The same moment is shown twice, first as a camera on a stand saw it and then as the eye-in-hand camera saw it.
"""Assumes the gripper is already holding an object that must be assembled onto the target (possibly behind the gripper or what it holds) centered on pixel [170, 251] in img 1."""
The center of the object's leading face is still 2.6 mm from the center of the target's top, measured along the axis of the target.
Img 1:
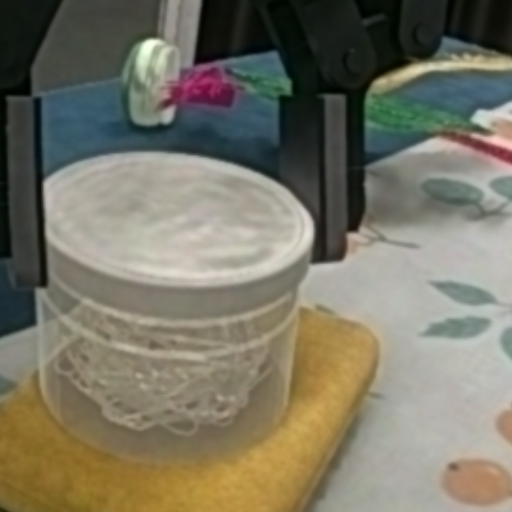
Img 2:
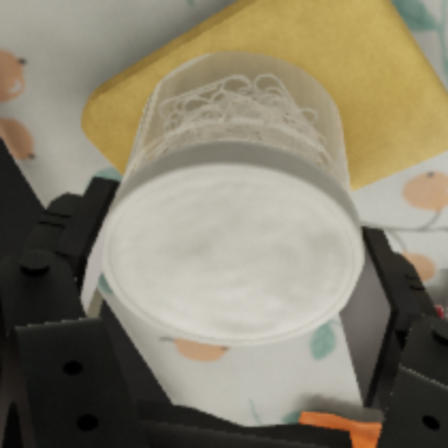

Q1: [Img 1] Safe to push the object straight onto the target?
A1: Yes. It's lined up and straight, so guide it straight on.
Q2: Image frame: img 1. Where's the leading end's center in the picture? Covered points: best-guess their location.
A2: (171, 241)
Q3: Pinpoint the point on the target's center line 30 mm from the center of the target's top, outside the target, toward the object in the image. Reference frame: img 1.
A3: (181, 123)
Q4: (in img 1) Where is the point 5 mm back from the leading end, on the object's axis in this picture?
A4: (172, 220)
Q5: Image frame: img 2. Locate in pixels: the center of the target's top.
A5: (234, 230)
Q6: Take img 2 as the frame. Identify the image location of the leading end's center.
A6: (234, 238)
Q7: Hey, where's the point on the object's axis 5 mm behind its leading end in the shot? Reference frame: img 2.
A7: (232, 255)
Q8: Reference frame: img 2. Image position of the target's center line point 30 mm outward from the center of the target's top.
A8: (225, 345)
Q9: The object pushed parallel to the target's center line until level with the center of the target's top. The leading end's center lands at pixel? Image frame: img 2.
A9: (235, 230)
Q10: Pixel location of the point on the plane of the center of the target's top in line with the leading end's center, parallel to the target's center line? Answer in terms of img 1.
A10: (170, 251)
